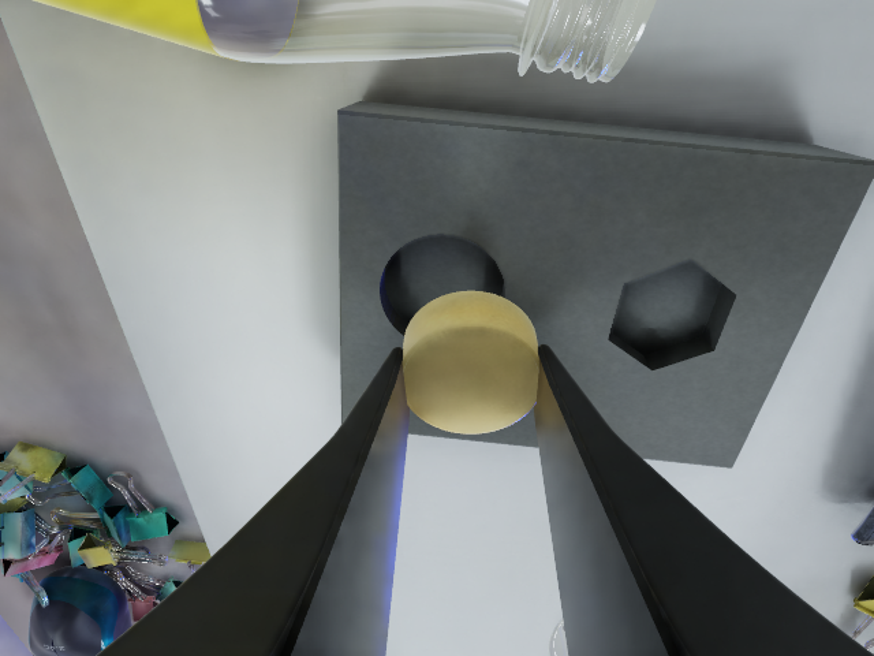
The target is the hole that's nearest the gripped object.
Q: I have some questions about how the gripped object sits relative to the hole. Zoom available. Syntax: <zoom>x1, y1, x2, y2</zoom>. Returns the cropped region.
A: <zoom>340, 110, 680, 450</zoom>
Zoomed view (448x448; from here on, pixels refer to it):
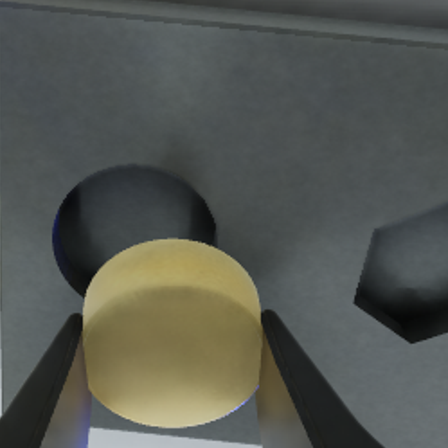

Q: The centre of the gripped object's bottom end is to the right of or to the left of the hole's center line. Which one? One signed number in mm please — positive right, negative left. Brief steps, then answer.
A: Leading end at (171, 312), hole at (134, 244)
Gap along the axis ≈ 16.7 mm
Pushed straight in, it lands at (171, 271)
Its miss has a component of 39.2 px right
Scale that way ≈ 4.92 px/mm
Offset = 39.2 / 4.92 = 8.0 mm
So: 8.0

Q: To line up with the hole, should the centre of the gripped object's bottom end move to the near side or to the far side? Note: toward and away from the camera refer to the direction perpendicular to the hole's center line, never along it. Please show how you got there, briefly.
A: Leading end at (171, 312), hole at (134, 244)
Gap along the axis ≈ 16.7 mm
Pushed straight in, it lands at (171, 271)
Its miss has a component of 24.6 px to the far side
Scale that way ≈ 4.43 px/mm
Offset = 24.6 / 4.43 = 5.6 mm
So: Near side

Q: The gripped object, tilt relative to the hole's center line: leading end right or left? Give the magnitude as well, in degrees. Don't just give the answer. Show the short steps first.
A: Leading end at (171, 312)
10 mm back along its center line: (171, 348)
If it were straight, that would be at (170, 342)
The difference has a component of 1.6 px right
At about 5.89 px/mm, that's 1.6 / 5.89 = 0.3 mm
Its tail end leans asin(0.3 / 10) = 2° that way, so its leading end points left
So: Left, 2°

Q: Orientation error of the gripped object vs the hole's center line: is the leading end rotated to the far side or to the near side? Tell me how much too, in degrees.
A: Near side, 7°

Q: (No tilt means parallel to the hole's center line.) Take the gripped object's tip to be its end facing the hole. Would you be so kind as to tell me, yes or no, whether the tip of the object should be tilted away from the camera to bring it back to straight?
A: Yes
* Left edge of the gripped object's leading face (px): (84, 308)
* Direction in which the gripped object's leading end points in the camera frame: [0.04, -0.58, 0.82]
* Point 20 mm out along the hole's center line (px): (127, 292)
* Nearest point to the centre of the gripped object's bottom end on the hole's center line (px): (129, 283)
